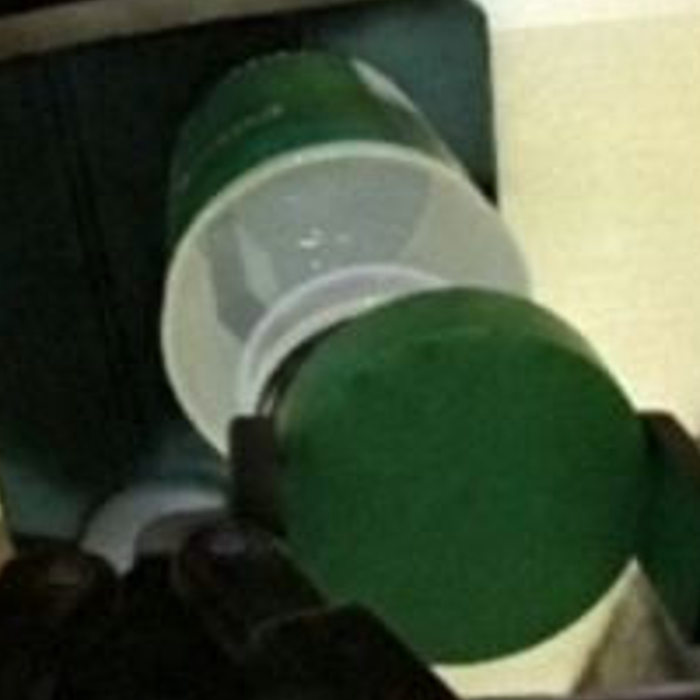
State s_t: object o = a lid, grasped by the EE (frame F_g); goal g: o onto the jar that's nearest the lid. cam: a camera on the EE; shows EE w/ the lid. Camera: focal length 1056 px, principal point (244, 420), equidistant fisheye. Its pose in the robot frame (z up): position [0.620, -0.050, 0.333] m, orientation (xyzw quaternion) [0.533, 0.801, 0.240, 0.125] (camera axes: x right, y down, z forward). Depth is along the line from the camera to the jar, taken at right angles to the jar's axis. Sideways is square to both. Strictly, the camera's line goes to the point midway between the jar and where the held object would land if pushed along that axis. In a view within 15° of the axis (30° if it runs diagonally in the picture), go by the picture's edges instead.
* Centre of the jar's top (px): (384, 432)
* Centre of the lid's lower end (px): (450, 459)
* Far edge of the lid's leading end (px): (494, 598)
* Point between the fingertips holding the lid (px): (454, 450)
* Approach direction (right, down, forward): [-0.06, -0.52, 0.85]
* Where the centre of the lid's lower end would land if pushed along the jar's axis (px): (427, 402)
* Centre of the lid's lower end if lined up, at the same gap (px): (402, 492)
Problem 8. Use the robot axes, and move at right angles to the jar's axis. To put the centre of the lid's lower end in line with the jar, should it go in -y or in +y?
-y
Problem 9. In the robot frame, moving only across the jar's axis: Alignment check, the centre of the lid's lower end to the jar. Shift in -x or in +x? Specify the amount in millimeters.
+x, 8.7 mm
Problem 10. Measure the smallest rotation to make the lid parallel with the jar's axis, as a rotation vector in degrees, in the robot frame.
[-6, 4, 0]
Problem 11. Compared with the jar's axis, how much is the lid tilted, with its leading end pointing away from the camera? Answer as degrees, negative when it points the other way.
7.1
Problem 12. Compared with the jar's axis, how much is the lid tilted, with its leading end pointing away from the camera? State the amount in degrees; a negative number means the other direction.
7.1
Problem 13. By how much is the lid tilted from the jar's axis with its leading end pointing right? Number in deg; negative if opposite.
1.0
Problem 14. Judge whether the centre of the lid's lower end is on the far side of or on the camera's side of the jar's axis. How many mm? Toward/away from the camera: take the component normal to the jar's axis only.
Camera's side, 3.0 mm
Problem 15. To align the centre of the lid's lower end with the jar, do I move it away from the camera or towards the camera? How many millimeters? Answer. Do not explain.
Away, 3.0 mm
